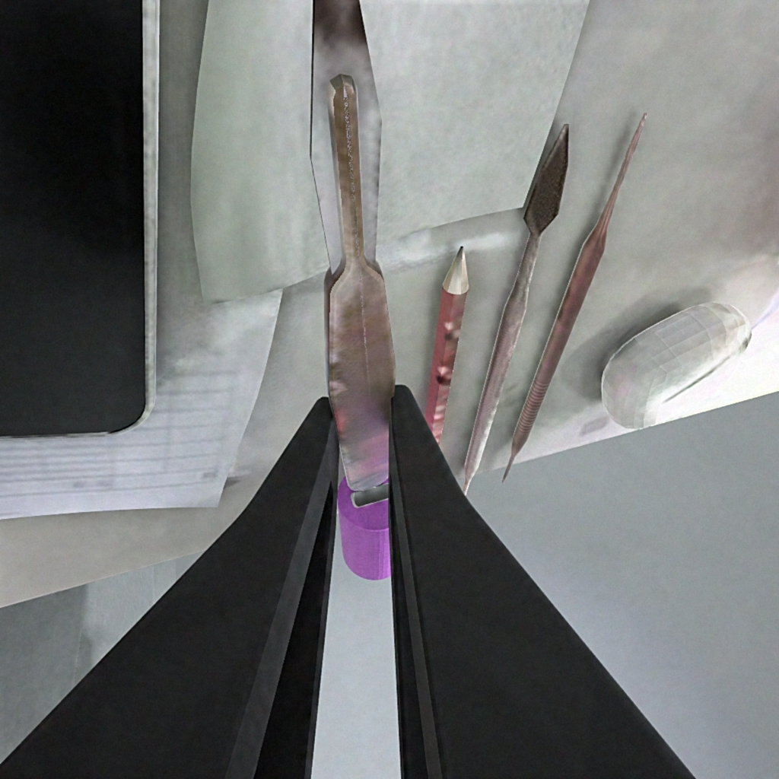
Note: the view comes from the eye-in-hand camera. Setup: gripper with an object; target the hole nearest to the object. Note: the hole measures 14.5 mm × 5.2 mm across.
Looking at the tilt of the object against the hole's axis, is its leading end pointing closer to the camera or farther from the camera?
Farther
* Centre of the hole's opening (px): (375, 494)
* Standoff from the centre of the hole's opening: 1.3 cm
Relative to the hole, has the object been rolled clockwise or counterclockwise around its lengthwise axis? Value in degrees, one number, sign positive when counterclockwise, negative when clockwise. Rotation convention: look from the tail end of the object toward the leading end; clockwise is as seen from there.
0
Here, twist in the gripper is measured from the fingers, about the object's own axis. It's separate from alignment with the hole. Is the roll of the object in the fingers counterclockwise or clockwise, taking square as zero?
Counterclockwise
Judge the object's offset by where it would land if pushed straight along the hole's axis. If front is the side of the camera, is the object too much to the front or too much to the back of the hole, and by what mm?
Too much to the front, 4 mm.
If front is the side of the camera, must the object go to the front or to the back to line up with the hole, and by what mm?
To the back, 4 mm.
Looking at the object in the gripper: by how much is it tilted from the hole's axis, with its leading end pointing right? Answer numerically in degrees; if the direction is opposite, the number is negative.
0
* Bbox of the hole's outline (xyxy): [351, 481, 399, 507]
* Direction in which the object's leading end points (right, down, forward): [-0.02, 0.38, 0.92]
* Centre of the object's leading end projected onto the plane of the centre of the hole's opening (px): (368, 505)
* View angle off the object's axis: 12°
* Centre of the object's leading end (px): (368, 485)
